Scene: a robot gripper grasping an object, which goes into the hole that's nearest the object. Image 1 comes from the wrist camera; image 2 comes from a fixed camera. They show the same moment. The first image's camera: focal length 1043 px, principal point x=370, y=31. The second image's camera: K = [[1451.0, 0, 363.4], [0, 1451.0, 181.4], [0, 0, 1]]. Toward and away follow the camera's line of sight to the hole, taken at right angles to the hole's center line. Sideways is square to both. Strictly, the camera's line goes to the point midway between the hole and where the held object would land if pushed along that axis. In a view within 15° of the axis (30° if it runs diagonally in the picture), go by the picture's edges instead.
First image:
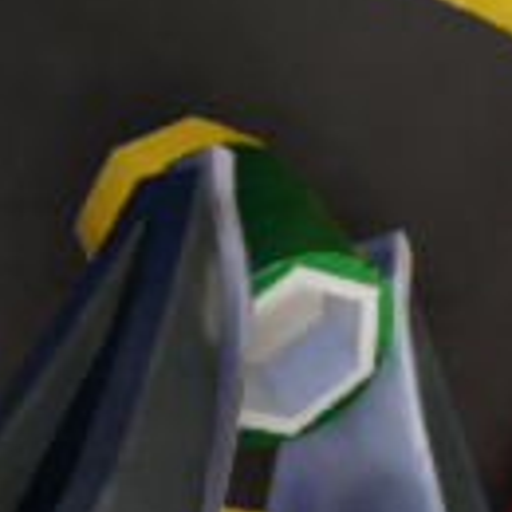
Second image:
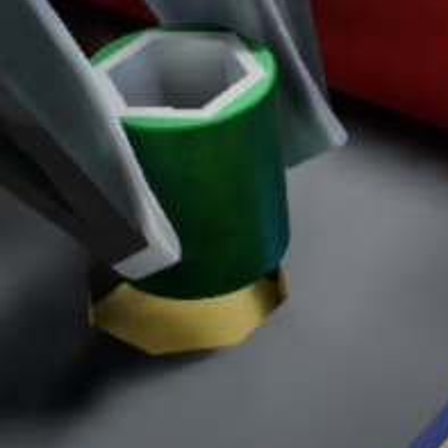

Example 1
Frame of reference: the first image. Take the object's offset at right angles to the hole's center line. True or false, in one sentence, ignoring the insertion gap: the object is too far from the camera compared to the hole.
False, it is not too far from the camera.
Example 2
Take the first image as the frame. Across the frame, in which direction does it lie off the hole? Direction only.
right
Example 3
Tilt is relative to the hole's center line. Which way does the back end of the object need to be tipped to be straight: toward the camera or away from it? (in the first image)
The back end needs to be tipped toward the camera.
